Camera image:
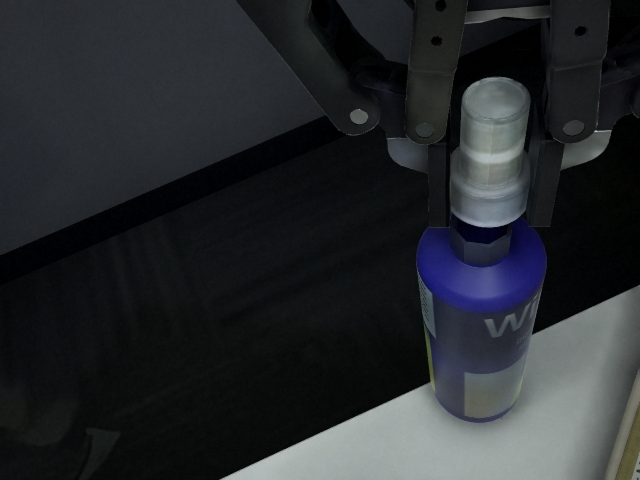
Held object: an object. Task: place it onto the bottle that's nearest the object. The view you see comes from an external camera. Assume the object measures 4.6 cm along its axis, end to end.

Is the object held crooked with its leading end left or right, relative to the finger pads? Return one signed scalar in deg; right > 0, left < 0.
0

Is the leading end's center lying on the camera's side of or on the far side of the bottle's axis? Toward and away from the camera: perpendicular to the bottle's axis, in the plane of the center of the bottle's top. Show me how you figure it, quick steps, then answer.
Leading end at x=486, y=194, bottle at x=481, y=222
Gap along the axis ≈ 12.7 mm
Pushed straight on, it lands at x=485, y=216
Its miss has a component of 5.8 px away from the camera
Scale that way ≈ 2.13 px/mm
Offset = 5.8 / 2.13 = 2.7 mm
So: Far side

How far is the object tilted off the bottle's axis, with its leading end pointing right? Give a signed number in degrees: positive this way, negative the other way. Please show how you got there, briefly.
Leading end at x=486, y=194
30 mm back along its center line: x=492, y=134
If it were straight, that would be at x=490, y=132
The difference has a component of 1.9 px right
At about 3.34 px/mm, that's 1.9 / 3.34 = 0.6 mm
Its upper end leans asin(0.6 / 30) = 1° that way, so its leading end points left
So: -1

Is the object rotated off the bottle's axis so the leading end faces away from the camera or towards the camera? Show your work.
Leading end at x=486, y=194
30 mm back along its center line: x=492, y=134
If it were straight, that would be at x=490, y=132
The difference has a component of 2.0 px towards the camera
At about 2.27 px/mm, that's 2.0 / 2.27 = 0.9 mm
Its upper end leans asin(0.9 / 30) = 2° that way, so its leading end points away from the camera
So: Away

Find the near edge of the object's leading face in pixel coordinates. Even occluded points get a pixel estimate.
x=484, y=228
